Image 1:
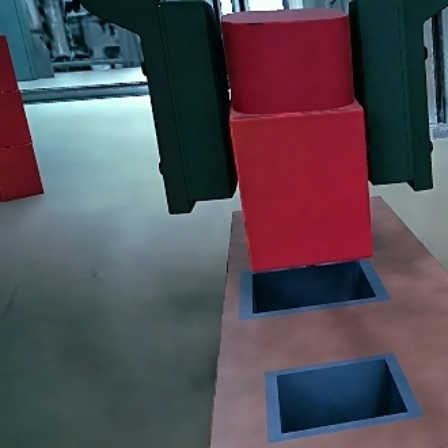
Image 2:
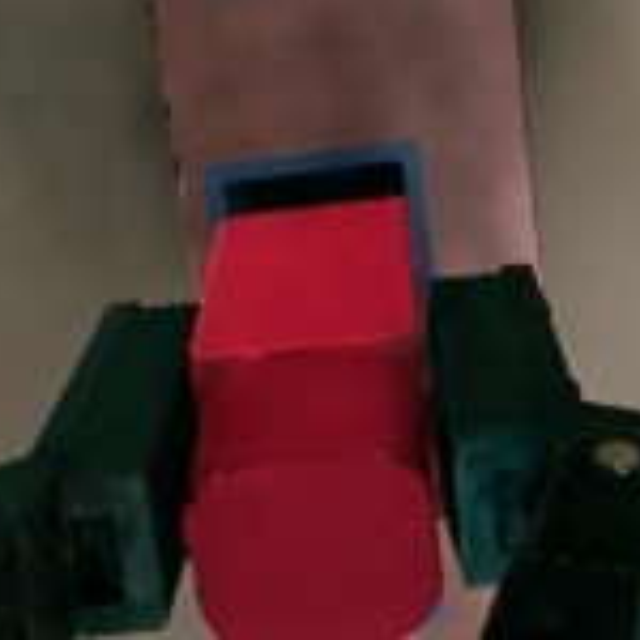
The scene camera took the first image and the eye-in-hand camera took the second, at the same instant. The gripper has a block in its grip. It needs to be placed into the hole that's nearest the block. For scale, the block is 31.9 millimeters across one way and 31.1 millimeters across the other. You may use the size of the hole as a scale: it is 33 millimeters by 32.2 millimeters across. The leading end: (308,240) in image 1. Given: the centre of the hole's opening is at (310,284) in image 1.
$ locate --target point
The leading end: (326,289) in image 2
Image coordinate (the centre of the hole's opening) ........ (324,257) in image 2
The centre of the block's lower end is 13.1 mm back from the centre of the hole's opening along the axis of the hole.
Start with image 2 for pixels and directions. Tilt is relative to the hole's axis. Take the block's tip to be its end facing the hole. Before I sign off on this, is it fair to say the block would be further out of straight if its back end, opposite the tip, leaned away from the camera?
Yes
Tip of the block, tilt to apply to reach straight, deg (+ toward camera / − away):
-7.5°
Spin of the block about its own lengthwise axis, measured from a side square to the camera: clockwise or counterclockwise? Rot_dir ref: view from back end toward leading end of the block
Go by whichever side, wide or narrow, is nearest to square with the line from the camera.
counterclockwise
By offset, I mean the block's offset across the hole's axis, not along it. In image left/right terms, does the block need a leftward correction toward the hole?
Yes
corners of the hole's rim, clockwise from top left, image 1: (252,274), (358,260), (376,297), (252,313)
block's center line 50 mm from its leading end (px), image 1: (288,52)
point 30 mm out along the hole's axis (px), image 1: (298,180)
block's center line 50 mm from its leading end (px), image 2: (317,506)
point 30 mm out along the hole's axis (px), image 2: (316,333)
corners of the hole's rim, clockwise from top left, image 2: (222,182), (401,160), (422,329), (249,351)
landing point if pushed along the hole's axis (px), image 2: (328,259)
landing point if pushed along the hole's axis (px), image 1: (313,285)
